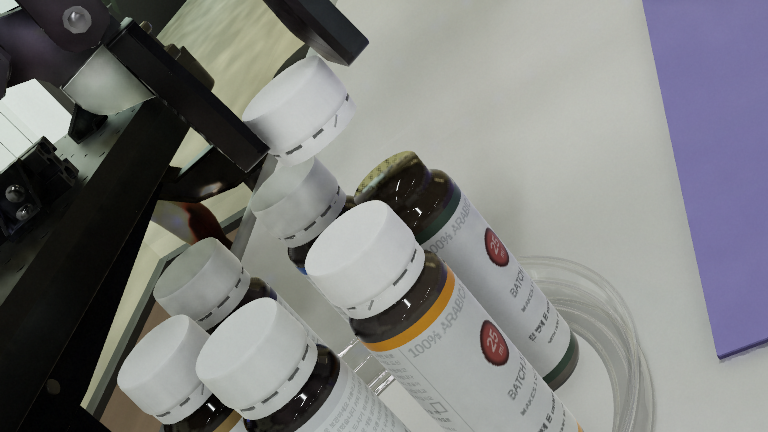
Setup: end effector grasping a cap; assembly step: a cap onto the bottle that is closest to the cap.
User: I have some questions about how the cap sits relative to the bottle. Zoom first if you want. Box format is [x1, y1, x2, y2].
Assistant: [210, 30, 500, 320]
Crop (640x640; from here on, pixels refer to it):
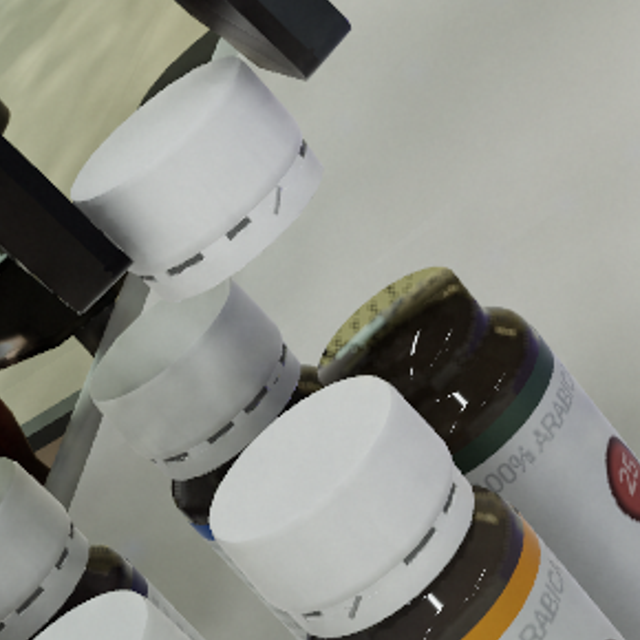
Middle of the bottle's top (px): [385, 326]
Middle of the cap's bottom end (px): [240, 230]
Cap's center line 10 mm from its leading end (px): [176, 153]
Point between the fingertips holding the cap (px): [190, 166]
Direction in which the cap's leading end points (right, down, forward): [0.60, 0.71, 0.38]
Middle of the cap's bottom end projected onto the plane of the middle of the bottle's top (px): [366, 378]

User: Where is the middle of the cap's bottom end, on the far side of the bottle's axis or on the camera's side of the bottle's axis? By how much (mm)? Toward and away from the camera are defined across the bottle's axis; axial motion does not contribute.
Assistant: 7.7 mm to the camera's side

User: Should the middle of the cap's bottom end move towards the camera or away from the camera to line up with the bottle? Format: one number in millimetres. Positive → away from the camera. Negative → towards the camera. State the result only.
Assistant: 7.7

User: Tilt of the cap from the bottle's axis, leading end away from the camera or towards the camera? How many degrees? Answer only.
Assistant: 1° towards
